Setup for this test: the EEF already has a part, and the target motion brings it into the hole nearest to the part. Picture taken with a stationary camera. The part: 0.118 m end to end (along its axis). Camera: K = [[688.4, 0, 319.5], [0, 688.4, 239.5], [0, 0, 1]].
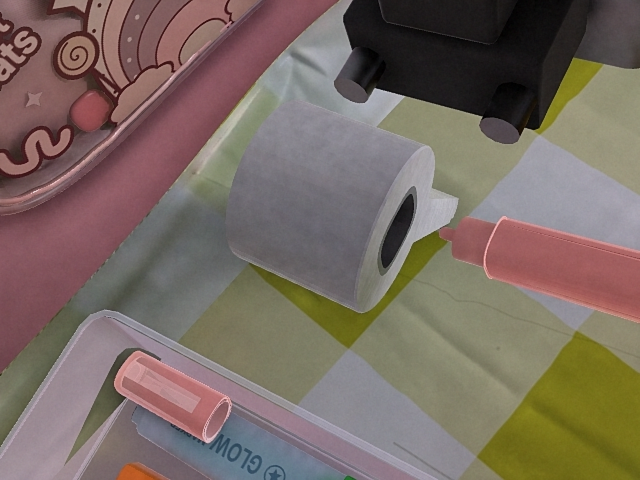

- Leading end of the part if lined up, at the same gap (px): [435, 247]
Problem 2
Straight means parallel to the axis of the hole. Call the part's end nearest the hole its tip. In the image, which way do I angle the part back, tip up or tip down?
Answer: Tip up
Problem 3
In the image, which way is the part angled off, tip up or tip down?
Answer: Tip down
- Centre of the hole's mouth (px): [398, 231]
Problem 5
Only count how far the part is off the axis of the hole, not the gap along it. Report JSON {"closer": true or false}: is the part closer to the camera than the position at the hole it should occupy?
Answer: {"closer": true}
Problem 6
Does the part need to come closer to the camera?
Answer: No.
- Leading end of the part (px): [439, 231]
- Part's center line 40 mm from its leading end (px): [596, 275]
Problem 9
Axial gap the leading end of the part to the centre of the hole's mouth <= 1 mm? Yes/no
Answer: No
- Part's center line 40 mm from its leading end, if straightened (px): [593, 293]
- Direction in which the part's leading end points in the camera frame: [-0.80, -0.25, 0.55]
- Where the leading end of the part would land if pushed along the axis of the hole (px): [401, 216]
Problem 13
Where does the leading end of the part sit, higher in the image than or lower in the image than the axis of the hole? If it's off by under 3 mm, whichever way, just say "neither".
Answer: Higher
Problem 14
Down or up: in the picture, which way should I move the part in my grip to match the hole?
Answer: down
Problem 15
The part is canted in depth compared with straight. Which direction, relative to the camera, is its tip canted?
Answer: Away from the camera
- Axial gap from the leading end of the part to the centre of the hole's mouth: 10.8 mm
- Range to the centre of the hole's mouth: 18.6 cm
